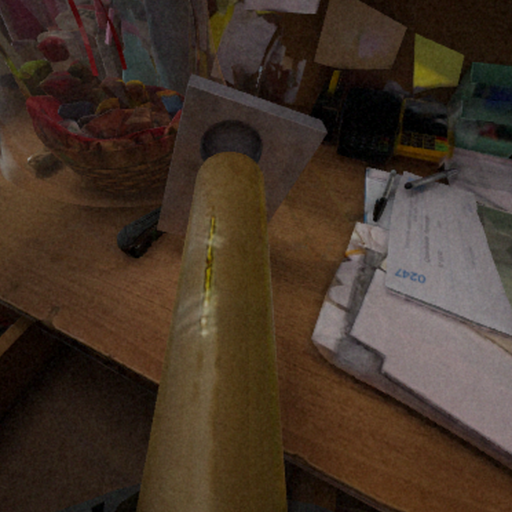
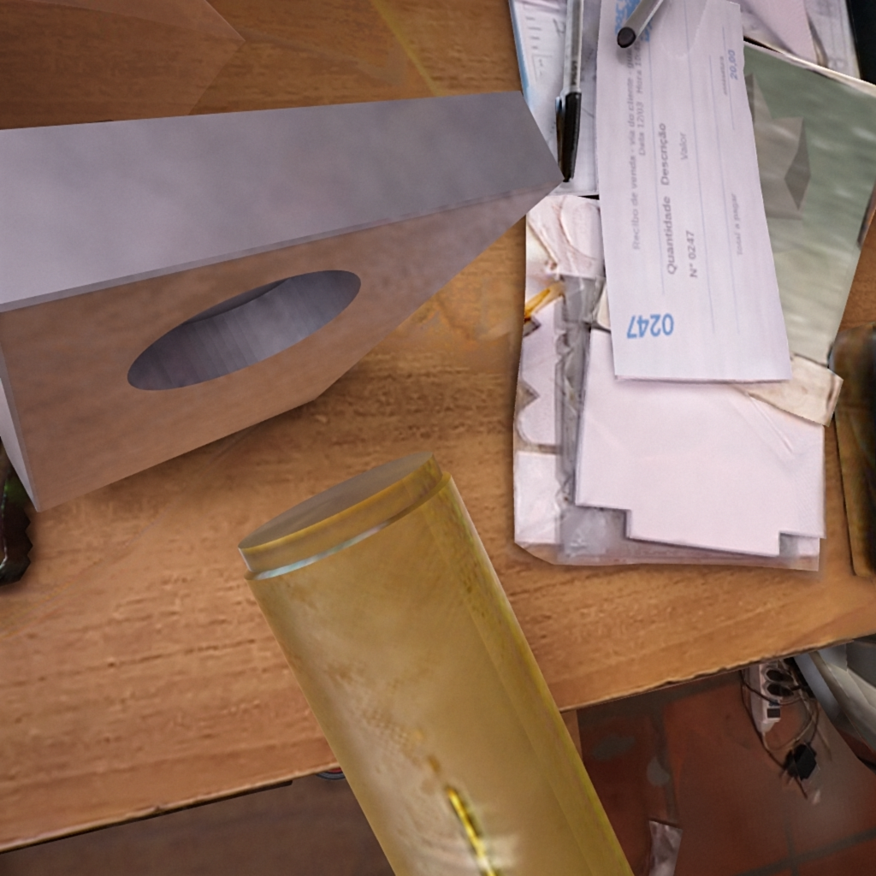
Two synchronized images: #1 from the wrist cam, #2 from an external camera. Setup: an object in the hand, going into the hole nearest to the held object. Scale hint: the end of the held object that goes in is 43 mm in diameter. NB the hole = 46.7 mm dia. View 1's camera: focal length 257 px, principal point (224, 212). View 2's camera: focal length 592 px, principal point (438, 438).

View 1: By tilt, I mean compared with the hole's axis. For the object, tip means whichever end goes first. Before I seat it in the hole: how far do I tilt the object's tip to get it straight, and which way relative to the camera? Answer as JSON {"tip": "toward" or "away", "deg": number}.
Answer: {"tip": "away", "deg": 6}

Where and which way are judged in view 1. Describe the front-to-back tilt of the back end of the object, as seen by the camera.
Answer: Leaning away from the camera
